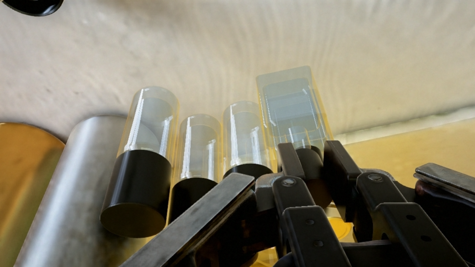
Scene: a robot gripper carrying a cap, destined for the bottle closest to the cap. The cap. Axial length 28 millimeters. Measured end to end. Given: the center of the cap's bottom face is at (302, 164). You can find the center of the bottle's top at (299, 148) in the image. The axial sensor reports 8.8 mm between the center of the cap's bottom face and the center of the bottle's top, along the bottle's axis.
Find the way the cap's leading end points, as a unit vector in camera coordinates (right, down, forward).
[-0.02, -0.45, 0.89]

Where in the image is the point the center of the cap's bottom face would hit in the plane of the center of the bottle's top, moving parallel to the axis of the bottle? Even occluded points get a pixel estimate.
(299, 151)

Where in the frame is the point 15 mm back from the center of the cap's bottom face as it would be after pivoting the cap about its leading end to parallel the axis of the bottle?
(307, 187)

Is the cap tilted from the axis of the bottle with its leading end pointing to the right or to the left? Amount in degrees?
4° left

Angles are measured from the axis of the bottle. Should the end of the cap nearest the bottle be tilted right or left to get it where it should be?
right

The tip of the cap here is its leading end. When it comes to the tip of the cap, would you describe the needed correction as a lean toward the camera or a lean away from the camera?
Toward

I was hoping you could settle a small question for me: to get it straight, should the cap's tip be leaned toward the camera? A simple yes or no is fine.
Yes

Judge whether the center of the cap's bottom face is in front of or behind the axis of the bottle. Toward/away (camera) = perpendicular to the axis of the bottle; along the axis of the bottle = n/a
Behind

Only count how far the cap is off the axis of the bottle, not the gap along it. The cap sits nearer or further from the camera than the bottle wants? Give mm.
Further, 2.4 mm.
